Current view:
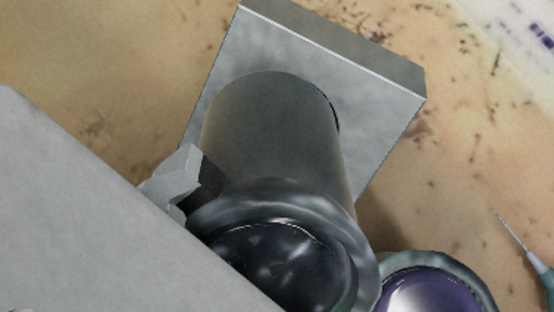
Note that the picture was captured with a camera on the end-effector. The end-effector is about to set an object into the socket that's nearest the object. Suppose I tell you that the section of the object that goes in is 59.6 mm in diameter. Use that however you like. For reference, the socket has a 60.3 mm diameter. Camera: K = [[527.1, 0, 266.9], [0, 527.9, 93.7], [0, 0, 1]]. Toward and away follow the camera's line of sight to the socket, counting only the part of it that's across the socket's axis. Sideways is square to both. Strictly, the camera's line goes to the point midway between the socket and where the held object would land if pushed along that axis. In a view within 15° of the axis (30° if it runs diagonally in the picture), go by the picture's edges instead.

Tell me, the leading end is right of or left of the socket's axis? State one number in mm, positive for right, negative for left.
-3.8

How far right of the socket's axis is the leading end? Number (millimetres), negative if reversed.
-3.8

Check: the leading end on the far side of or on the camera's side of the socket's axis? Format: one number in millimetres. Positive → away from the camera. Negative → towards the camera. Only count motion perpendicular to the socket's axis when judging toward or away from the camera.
-8.9

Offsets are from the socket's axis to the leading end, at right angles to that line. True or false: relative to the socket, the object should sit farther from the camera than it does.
True

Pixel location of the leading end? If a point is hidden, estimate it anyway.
(269, 126)

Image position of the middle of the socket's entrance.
(278, 127)

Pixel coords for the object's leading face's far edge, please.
(249, 175)

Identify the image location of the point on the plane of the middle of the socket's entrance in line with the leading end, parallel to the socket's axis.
(277, 109)

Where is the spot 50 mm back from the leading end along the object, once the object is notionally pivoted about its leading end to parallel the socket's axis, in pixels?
(240, 190)
